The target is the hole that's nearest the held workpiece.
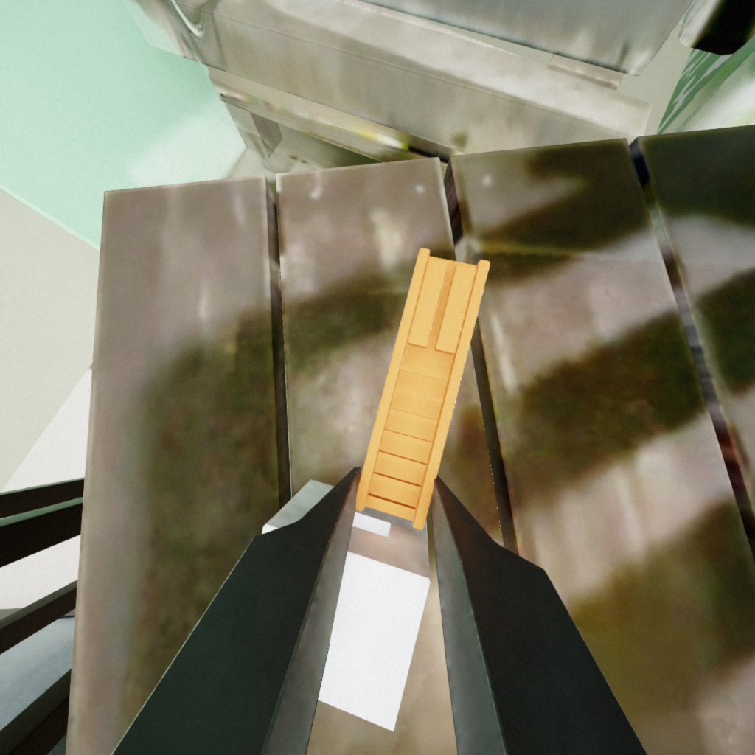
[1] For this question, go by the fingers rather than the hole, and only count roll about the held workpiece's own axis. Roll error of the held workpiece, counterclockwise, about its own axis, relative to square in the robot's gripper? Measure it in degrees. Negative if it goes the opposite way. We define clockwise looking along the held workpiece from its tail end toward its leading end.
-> -2
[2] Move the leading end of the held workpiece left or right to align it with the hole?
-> left
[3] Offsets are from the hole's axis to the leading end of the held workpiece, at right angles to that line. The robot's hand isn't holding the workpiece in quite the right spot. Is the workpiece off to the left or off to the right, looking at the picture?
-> It's off to the right.
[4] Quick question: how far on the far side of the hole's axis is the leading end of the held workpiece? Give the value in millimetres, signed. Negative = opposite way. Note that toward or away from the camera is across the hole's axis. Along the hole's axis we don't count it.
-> -1
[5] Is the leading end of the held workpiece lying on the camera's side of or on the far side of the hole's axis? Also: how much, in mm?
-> camera's side, 1 mm
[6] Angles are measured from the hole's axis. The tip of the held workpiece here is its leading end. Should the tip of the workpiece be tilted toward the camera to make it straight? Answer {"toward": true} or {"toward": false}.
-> {"toward": false}
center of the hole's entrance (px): [355, 519]
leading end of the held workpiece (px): [387, 515]
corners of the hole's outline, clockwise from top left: [325, 502], [391, 523], [388, 537], [317, 514]
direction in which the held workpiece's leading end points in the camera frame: [-0.25, 0.97, -0.03]
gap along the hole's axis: 4 mm
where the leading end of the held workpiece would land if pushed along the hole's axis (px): [384, 528]
